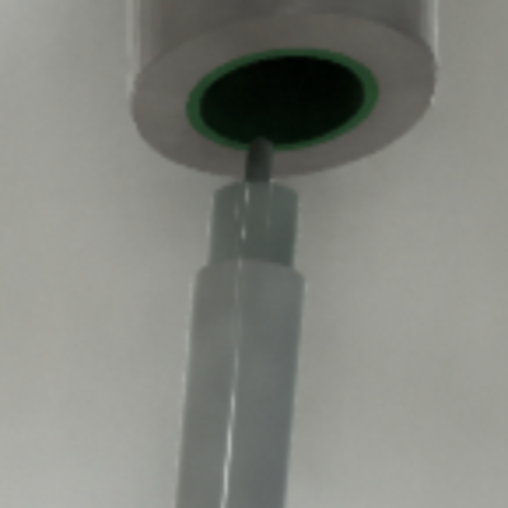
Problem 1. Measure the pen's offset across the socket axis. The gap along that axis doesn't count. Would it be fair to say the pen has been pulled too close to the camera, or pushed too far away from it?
pushed
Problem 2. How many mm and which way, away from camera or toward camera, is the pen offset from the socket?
3 mm away from the camera.
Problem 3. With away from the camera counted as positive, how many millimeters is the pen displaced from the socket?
3 mm
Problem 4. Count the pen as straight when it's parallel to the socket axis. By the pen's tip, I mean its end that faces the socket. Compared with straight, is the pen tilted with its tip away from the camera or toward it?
It's tilted with its tip toward the camera.
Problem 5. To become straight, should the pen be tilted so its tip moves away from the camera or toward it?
It should be tilted so its tip moves away from the camera.
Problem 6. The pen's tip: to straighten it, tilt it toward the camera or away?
Away, by 4°.
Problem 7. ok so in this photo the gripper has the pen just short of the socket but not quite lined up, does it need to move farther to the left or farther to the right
farther to the right
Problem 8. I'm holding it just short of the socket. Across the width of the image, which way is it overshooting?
To the left.
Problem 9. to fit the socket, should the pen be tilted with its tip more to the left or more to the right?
left
